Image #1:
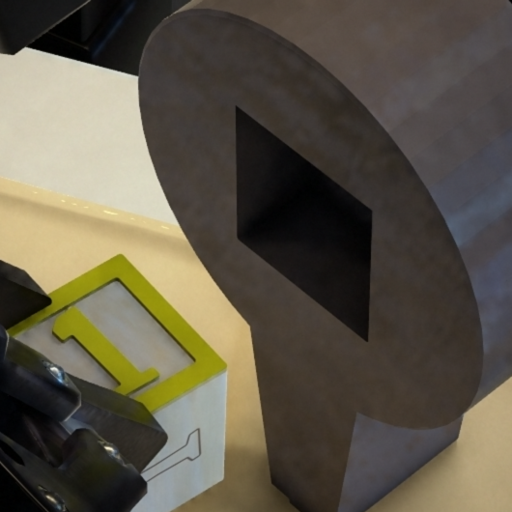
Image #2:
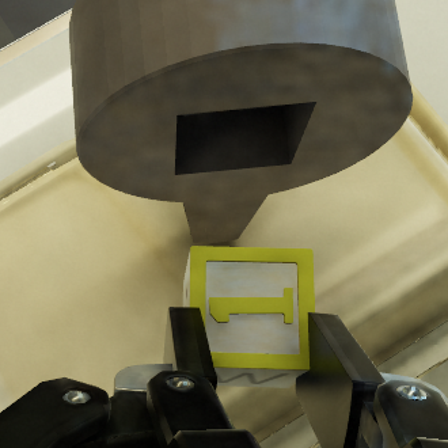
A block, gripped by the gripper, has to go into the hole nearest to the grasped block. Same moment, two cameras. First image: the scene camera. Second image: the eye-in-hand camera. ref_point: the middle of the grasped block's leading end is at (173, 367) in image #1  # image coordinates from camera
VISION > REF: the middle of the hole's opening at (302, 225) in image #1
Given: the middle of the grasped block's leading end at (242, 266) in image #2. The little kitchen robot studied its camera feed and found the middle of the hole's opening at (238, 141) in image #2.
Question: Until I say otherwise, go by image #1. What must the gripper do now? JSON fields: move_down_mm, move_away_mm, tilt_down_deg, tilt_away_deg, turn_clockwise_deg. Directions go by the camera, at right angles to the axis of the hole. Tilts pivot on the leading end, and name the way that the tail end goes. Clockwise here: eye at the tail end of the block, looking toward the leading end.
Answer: {"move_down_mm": -6.2, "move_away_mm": -11.9, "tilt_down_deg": 6, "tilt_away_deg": -2, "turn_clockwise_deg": -2}
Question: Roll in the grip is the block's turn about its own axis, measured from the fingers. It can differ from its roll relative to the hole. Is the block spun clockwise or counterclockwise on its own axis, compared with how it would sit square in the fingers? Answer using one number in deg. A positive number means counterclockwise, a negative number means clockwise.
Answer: 3
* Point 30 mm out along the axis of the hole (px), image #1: (168, 323)
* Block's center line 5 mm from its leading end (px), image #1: (148, 381)
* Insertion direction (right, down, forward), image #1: [0.73, -0.53, 0.42]
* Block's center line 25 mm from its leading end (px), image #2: (243, 362)
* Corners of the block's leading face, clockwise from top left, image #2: (190, 245), (313, 248), (287, 284), (183, 281)
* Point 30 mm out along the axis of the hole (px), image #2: (252, 256)
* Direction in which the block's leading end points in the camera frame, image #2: [0.04, -0.97, 0.25]
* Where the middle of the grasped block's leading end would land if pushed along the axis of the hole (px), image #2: (230, 164)
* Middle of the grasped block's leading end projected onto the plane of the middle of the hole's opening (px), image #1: (298, 274)
